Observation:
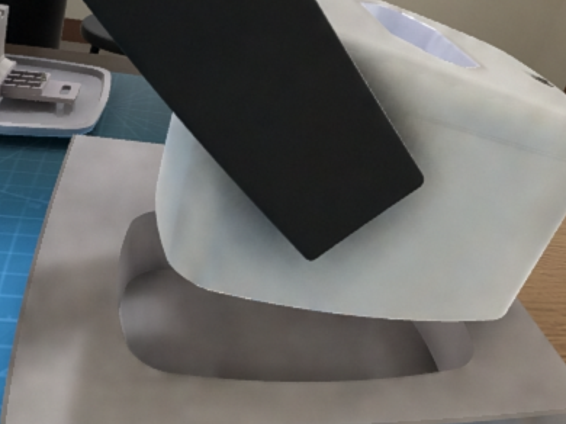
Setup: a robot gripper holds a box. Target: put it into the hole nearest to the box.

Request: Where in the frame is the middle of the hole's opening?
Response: [294, 285]

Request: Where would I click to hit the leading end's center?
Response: [331, 232]

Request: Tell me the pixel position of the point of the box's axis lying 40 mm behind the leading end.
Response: [401, 64]

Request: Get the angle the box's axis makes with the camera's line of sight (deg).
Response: 62.5°

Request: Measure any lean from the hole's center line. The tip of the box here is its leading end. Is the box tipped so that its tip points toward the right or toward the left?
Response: Its tip points toward the left.

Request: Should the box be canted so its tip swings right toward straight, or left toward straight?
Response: Right

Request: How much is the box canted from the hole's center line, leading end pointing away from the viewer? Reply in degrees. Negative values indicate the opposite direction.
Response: -1.2

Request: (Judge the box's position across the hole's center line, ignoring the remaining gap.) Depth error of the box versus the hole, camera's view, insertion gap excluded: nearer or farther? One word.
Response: farther

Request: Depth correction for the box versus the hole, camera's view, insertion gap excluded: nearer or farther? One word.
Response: nearer
